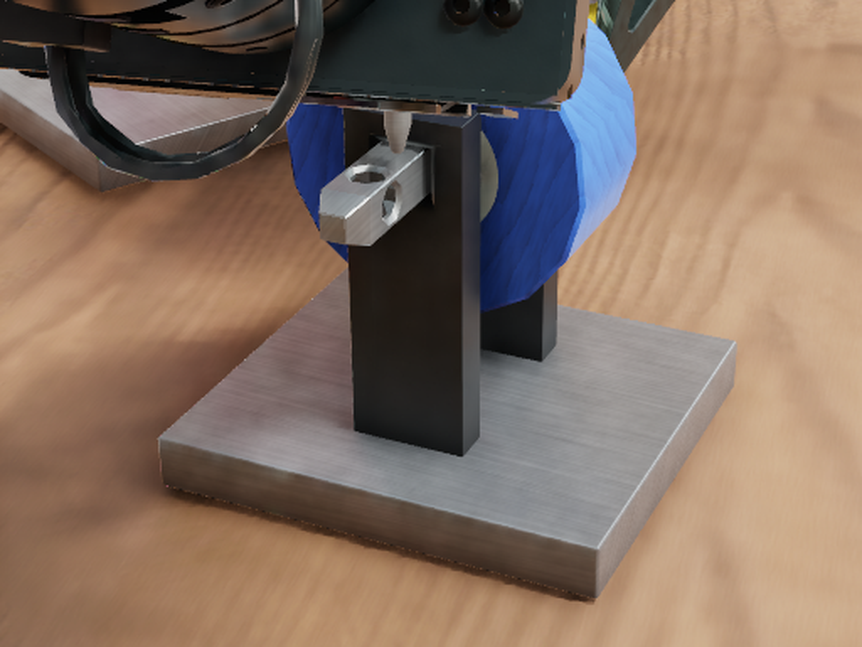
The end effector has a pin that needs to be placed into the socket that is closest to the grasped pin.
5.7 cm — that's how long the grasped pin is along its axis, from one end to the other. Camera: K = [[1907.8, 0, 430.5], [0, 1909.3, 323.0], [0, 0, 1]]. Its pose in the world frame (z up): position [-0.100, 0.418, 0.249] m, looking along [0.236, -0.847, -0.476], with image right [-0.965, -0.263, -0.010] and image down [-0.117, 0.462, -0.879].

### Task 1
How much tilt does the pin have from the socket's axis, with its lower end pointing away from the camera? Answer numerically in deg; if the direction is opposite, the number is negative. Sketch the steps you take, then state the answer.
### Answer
Lower end at (397, 152)
10 mm back along its center line: (397, 105)
If it were straight, that would be at (396, 107)
The difference has a component of 1.7 px further from the camera
At about 1.84 px/mm, that's 1.7 / 1.84 = 0.9 mm
Its top leans asin(0.9 / 10) = 5° that way, so its lower end points nearer to the camera
=> -5
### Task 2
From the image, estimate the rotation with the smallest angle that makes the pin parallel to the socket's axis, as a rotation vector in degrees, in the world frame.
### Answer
[-6, 0, 0]
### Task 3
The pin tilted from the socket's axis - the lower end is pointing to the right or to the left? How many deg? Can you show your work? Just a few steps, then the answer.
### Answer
Lower end at (397, 152)
10 mm back along its center line: (397, 105)
If it were straight, that would be at (396, 107)
The difference has a component of 1.0 px to the right
At about 4.9 px/mm, that's 1.0 / 4.9 = 0.2 mm
Its top leans asin(0.2 / 10) = 1° that way, so its lower end points to the left
=> Left, 1°
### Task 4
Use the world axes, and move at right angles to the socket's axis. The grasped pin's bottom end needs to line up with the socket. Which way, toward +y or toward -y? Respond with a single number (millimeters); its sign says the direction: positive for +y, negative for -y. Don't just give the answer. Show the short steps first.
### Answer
Move to the right ≈ -6.2 mm, along [-0.96, -0.29, 0.00]
Move further from the camera ≈ -2.9 mm, along [0.29, -0.96, 0.00]
y: -6.2 × -0.29 + -2.9 × -0.96 = 4.6 mm
=> 4.6
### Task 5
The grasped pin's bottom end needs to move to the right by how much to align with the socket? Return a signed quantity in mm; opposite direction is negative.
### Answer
-6.2
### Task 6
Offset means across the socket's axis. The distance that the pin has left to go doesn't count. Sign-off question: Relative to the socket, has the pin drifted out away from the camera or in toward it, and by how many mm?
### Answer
Out away from the camera, 2.9 mm
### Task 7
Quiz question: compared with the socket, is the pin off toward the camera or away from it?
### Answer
Away from it
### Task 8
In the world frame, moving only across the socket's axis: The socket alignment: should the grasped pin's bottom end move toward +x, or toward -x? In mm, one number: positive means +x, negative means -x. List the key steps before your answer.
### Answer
Move to the right ≈ -6.2 mm, along [-0.96, -0.29, 0.00]
Move further from the camera ≈ -2.9 mm, along [0.29, -0.96, 0.00]
x: -6.2 × -0.96 + -2.9 × 0.29 = 5.1 mm
=> 5.1
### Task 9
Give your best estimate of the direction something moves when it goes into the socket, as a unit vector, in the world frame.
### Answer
[0.00, 0.00, -1.00]
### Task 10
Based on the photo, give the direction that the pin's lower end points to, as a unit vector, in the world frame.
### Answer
[-0.01, 0.10, -1.00]
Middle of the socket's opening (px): (367, 174)
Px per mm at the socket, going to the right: 4.9
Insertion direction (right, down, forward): [0.01, 0.88, 0.48]
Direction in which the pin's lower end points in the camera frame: [-0.01, 0.92, 0.39]
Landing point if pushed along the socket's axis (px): (397, 167)
